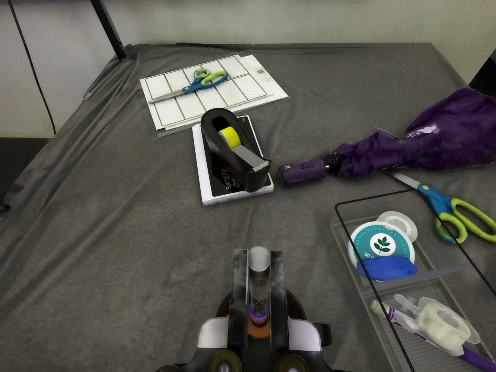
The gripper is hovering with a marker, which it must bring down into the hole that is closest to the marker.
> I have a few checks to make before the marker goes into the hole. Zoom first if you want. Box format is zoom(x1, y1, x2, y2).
zoom(200, 270, 300, 370)
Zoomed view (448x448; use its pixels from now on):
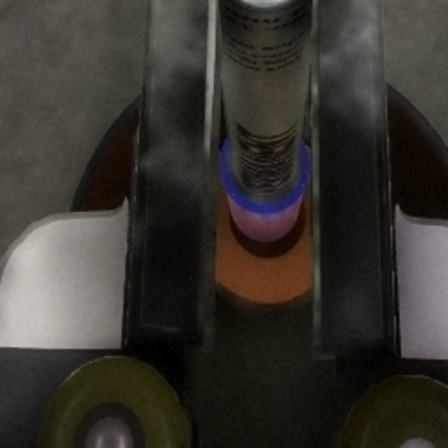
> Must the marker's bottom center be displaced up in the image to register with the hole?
no
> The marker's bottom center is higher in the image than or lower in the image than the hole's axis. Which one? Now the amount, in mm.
higher, 2.0 mm
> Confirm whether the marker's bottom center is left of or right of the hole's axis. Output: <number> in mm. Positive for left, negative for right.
0.5
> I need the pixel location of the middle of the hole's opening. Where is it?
(267, 214)
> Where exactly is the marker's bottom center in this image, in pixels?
(264, 203)
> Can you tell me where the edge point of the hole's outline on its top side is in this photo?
(266, 171)
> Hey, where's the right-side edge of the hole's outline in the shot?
(305, 213)
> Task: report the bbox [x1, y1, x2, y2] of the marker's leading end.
[230, 165, 299, 242]
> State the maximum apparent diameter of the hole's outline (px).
87 px
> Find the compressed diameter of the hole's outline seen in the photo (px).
77 px
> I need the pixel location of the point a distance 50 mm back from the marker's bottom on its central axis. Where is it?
(264, 160)
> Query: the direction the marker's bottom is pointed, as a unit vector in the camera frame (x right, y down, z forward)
[0.04, 0.59, 0.81]
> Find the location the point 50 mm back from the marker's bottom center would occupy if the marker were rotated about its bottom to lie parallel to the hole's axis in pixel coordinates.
(265, 160)
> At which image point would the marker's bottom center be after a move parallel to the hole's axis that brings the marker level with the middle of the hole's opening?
(264, 204)
